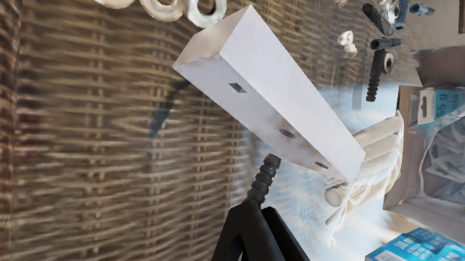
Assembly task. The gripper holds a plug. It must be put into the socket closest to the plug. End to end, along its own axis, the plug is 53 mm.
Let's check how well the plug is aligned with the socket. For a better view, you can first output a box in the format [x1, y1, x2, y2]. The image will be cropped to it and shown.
[220, 100, 340, 220]
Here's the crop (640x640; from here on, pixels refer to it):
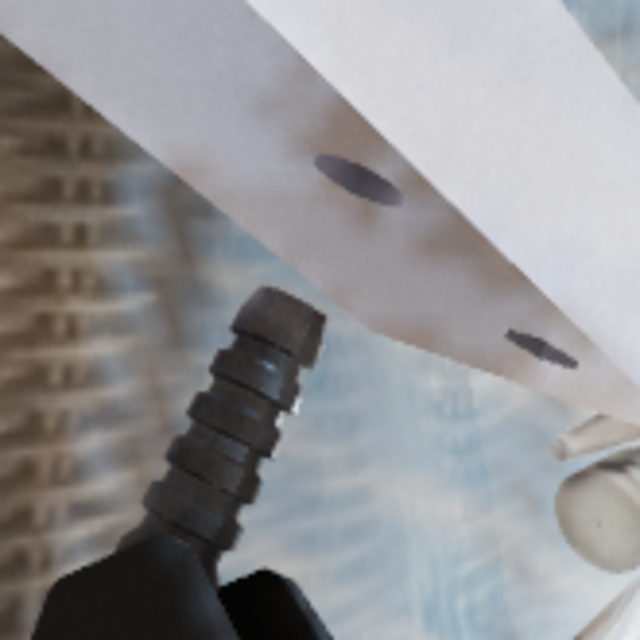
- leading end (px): x=294, y=300
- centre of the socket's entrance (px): x=358, y=180
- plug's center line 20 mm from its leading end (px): x=203, y=491
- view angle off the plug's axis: 79 degrees
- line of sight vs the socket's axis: 74 degrees
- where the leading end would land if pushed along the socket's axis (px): x=361, y=175
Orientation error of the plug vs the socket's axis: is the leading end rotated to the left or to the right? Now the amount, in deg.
left, 3 degrees
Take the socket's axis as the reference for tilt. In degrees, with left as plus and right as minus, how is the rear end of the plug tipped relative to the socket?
-3°
